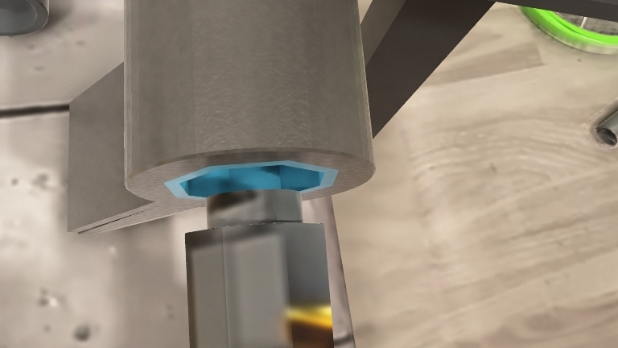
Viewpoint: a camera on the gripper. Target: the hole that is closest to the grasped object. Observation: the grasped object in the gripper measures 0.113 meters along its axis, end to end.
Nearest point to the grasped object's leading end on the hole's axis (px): (253, 195)
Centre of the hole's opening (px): (253, 184)
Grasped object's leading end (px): (253, 195)
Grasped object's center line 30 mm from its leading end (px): (261, 332)

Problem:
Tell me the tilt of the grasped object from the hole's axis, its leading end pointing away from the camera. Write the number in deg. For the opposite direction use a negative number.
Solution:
-5

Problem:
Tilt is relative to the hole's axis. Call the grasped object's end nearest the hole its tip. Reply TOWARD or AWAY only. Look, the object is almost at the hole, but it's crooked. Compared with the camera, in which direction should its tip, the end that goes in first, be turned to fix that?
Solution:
AWAY
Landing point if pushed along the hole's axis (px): (252, 184)

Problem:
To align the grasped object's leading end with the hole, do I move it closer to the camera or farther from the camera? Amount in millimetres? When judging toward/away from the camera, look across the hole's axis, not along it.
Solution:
Closer, 0.1 mm

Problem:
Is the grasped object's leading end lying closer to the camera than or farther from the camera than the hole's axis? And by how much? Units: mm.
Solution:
Farther, 0.1 mm
